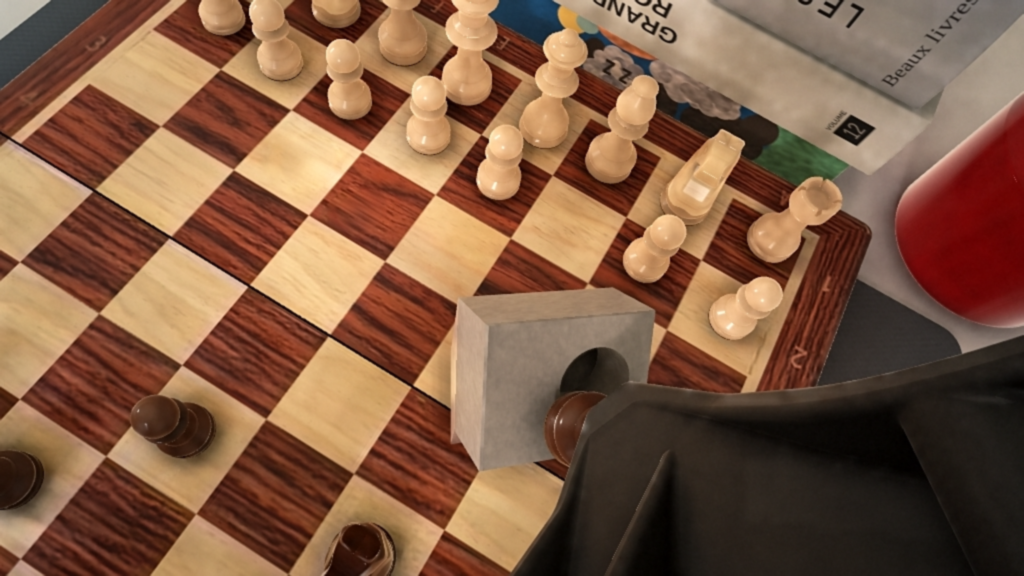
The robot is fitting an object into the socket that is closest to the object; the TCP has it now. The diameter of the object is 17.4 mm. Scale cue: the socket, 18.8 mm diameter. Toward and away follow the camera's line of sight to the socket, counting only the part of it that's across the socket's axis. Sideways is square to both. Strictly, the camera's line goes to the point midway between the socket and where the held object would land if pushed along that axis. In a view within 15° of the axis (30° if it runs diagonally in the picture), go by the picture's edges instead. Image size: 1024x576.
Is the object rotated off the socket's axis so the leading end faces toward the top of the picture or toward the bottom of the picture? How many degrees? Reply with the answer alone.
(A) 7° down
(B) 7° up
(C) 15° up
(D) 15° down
D
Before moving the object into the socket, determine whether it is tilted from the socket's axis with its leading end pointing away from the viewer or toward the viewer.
away
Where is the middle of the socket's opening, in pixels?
(595, 384)
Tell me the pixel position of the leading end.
(578, 429)
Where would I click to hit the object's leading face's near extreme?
(550, 407)
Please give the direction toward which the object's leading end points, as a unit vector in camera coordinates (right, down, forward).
[-0.33, 0.12, 0.93]
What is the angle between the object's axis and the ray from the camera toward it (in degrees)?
26°
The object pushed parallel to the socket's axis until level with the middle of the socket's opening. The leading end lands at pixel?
(566, 416)
